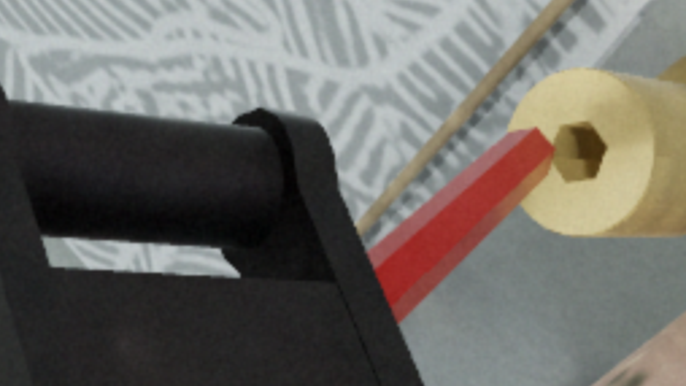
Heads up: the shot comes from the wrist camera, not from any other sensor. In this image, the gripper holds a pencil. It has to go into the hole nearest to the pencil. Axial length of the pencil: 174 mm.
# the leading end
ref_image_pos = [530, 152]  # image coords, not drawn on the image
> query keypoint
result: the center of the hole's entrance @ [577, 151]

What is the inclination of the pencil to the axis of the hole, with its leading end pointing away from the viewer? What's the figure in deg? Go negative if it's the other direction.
+14.6

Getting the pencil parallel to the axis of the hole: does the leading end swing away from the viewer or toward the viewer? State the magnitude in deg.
toward, 14.6°

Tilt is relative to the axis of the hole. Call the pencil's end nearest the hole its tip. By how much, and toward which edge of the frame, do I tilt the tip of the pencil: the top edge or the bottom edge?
14.4° toward the bottom edge

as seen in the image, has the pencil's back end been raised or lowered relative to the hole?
it's been lowered.
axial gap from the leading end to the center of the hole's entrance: 10.0 mm

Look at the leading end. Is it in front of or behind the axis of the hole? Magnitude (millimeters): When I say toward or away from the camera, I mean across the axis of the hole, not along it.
behind, 1.8 mm
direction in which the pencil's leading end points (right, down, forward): [0.19, -0.25, 0.95]
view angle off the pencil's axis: 19.8°
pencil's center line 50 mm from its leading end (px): [410, 262]
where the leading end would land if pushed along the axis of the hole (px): [565, 155]
